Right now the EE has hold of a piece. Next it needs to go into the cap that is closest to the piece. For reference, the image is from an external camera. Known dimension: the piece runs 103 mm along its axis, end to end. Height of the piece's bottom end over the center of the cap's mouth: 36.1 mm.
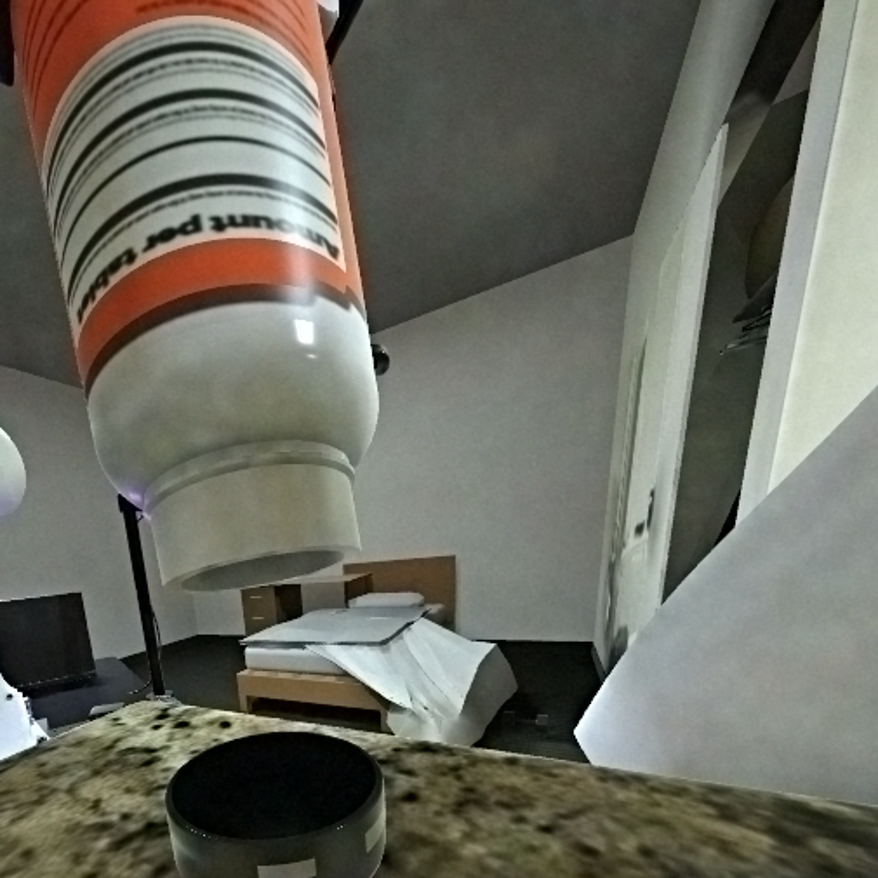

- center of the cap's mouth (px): (272, 774)
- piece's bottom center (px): (262, 573)
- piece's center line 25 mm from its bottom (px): (238, 437)
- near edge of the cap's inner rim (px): (277, 839)
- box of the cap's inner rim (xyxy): [172, 732, 375, 839]
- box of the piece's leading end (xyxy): [164, 545, 361, 593]
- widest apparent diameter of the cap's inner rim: 205 px
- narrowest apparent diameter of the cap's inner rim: 105 px
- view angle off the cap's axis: 61°
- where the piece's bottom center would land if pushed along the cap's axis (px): (280, 749)
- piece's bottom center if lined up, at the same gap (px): (251, 576)

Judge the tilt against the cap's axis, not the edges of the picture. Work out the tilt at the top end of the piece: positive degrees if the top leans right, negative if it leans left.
-4°

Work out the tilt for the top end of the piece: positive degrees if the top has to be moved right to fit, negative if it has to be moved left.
+4°

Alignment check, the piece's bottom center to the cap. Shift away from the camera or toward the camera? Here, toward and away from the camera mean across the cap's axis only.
toward

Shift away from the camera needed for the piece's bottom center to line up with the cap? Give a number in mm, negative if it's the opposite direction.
-10.2

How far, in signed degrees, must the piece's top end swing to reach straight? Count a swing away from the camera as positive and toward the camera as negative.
-11°

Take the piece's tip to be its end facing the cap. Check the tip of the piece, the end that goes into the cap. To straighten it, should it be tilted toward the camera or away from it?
Away from it
